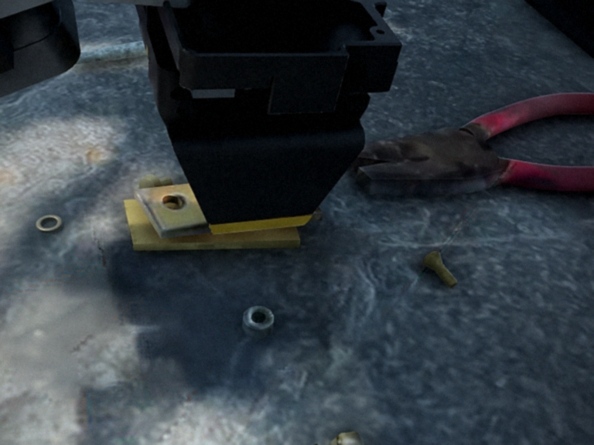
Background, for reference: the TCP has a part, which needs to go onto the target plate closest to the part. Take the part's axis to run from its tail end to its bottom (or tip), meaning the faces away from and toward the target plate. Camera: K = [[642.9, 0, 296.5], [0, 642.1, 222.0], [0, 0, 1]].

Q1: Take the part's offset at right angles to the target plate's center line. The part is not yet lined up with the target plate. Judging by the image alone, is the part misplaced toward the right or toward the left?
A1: Toward the right
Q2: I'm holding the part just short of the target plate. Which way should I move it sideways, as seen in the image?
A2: Left.
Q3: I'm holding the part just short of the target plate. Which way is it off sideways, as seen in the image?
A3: Right.
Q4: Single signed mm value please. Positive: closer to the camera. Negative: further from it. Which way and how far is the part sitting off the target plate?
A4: -1.4
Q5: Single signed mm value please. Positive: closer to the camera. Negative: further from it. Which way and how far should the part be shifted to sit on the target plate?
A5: 1.4
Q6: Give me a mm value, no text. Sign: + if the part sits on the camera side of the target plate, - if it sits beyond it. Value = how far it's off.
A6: -1.4
